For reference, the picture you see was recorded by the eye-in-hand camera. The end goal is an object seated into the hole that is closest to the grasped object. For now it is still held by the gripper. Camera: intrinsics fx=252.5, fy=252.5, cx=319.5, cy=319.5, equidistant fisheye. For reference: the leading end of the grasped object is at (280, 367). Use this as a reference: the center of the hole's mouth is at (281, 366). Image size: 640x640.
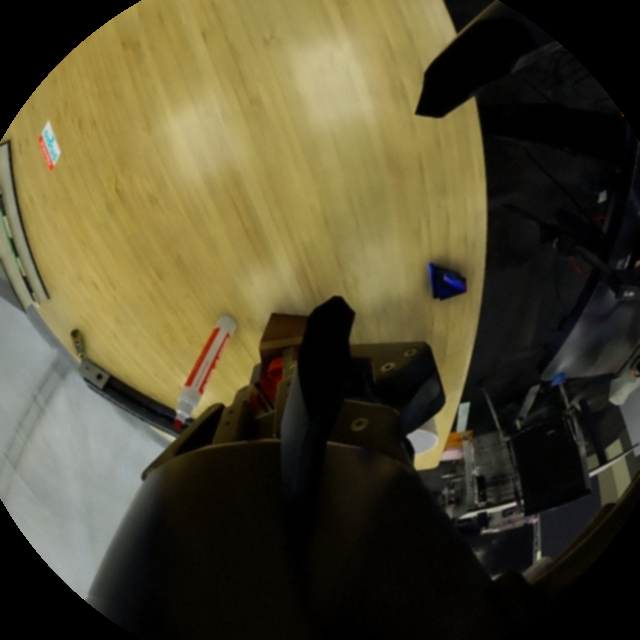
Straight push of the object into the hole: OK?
Not yet. Swing the object's tail end 3° to the right, pivoting on its leading end. Then slide it straight in.
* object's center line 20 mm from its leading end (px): (280, 378)
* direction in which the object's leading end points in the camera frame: [-0.15, -0.19, 0.97]
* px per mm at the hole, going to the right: 1.4
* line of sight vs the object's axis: 22°
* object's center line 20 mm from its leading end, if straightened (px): (282, 378)
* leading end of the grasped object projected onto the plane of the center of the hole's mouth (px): (280, 366)
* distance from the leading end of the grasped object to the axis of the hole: 0.4 mm
